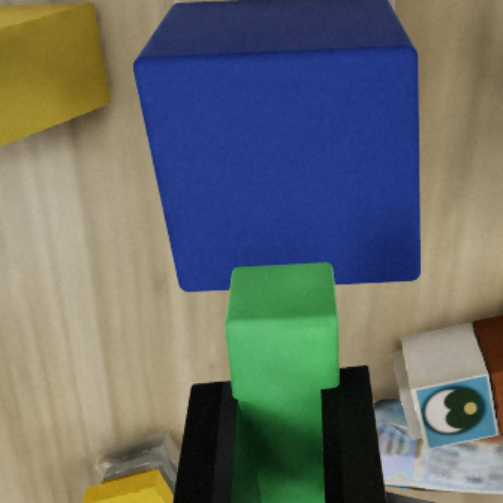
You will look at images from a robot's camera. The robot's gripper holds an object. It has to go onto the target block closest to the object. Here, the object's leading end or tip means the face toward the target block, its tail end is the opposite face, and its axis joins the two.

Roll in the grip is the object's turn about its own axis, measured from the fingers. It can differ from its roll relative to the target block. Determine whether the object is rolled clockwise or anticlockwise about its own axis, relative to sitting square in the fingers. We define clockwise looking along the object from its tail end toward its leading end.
Clockwise

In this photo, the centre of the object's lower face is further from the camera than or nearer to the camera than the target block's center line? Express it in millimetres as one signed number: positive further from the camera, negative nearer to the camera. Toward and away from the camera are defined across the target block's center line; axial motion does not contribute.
21.6

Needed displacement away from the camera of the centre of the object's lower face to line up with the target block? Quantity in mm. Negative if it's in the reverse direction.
-21.6

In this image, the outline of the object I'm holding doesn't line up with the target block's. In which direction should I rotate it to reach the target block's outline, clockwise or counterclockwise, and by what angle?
Counterclockwise, 3°.
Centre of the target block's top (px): (288, 183)
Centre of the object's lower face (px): (289, 384)
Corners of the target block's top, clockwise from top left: (129, 63), (418, 35), (421, 283), (181, 305)
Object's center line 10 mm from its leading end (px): (289, 425)
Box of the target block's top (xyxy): [129, 35, 421, 305]
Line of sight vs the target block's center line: 25°
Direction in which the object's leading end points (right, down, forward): [-0.04, -0.51, 0.86]
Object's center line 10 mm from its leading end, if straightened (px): (290, 425)
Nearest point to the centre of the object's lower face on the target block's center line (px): (291, 277)
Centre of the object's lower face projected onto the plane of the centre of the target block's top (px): (287, 276)
